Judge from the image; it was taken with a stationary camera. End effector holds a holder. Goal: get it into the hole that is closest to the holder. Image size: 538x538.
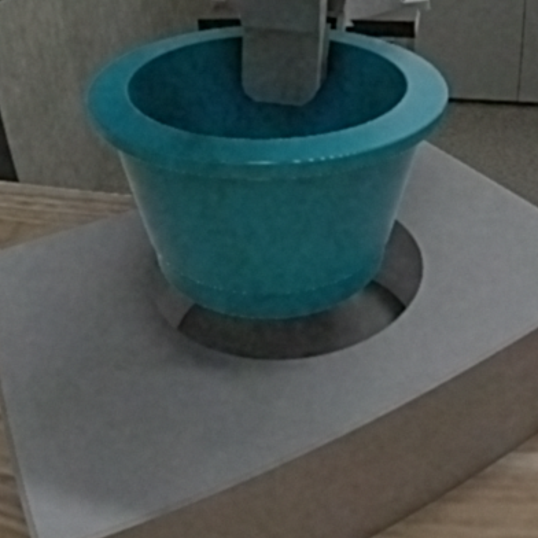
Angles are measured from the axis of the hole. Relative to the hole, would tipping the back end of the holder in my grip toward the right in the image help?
No
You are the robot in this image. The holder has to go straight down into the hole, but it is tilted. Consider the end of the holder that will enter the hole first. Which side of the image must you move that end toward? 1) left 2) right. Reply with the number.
2
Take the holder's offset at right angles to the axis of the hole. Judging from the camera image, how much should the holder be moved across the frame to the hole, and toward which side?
3 mm toward the right
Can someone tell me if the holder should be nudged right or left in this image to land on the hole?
It should be nudged right.
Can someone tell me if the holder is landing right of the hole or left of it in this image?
It's landing left of it.
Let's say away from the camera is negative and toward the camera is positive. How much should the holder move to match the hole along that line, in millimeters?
+4 mm
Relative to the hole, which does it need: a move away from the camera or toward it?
toward
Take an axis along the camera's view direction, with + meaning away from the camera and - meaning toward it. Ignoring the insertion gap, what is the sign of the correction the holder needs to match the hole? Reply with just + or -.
-
